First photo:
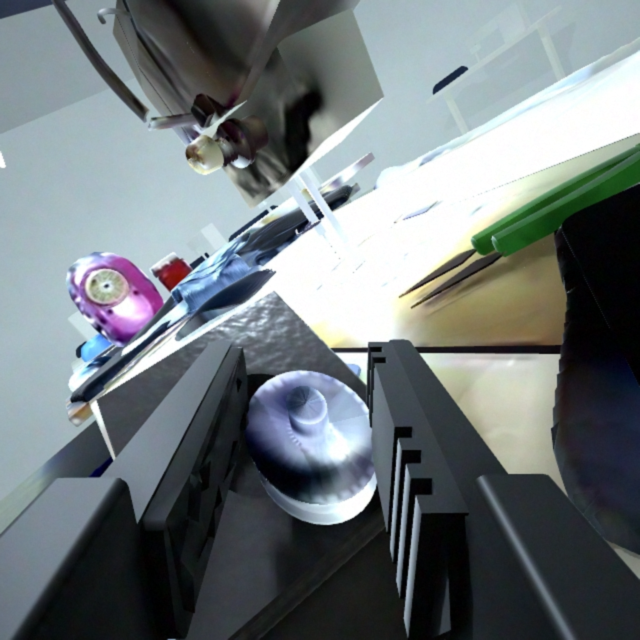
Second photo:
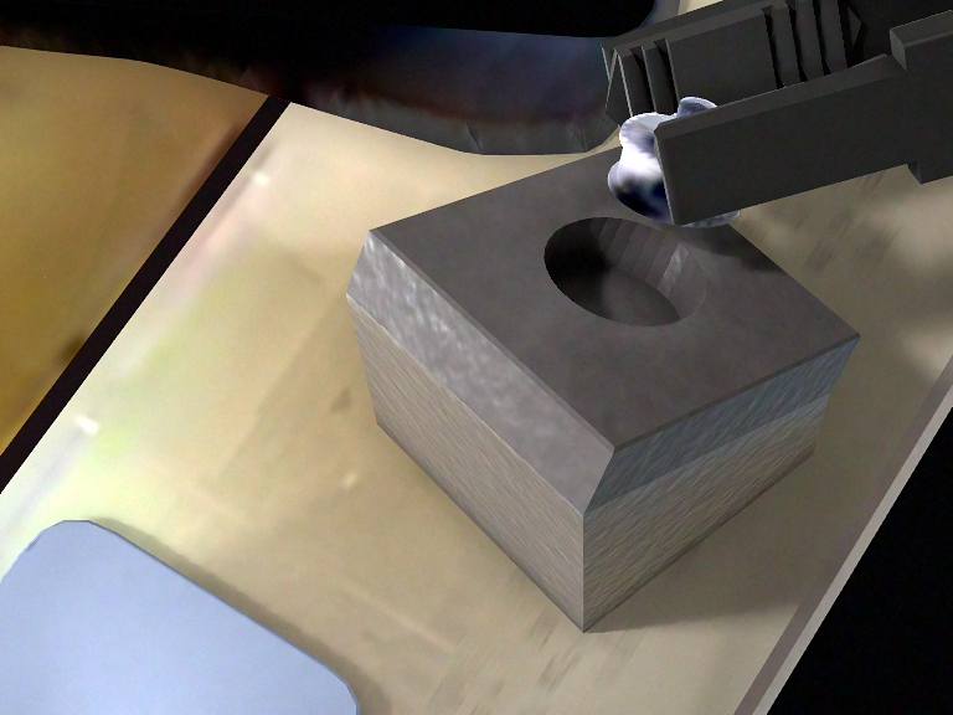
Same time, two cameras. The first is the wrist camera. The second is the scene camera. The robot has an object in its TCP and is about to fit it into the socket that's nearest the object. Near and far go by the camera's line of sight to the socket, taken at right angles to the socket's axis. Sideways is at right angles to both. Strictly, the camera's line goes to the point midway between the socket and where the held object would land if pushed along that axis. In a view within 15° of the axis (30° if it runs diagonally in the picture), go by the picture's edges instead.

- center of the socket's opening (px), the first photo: [256, 428]
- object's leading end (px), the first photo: [314, 454]
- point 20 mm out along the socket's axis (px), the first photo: [223, 379]
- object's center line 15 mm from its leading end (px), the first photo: [312, 414]
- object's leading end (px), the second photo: [674, 193]
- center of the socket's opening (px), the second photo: [626, 270]
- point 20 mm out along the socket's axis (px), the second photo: [672, 169]
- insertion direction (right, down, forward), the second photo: [-0.31, 0.74, 0.60]
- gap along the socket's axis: 6 mm
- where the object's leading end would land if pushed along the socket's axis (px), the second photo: [660, 223]
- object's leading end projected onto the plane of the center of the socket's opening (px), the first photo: [320, 467]

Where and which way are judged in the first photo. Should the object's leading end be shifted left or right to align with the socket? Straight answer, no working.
left

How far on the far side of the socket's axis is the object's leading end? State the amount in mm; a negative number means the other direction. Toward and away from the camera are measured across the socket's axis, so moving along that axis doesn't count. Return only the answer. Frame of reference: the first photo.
-15

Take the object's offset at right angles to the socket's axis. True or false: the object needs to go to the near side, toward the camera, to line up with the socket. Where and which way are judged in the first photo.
False

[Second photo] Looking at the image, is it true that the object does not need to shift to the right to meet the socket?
Yes

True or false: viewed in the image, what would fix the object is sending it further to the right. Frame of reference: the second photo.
False
